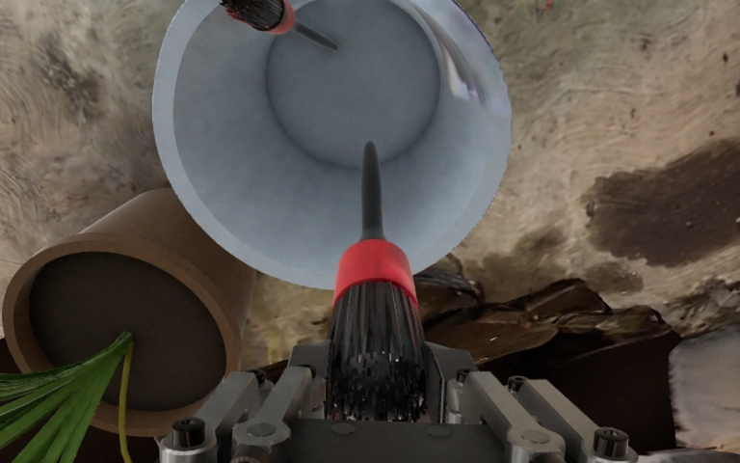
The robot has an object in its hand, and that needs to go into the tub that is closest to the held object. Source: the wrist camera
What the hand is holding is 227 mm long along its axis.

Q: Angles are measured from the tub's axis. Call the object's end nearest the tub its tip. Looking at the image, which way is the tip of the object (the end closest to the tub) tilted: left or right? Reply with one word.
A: left

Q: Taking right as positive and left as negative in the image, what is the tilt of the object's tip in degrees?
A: -6°

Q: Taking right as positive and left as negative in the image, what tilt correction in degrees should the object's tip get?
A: 6°

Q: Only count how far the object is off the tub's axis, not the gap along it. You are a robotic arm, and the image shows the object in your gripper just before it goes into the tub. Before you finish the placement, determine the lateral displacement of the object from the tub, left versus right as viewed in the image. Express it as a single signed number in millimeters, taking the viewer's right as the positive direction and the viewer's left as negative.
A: +25.5 mm

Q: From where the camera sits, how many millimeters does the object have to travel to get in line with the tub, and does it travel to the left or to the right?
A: 25.5 mm, to the left

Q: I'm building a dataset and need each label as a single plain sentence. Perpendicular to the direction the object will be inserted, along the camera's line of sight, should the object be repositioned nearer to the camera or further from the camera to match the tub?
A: It should be repositioned further from the camera.
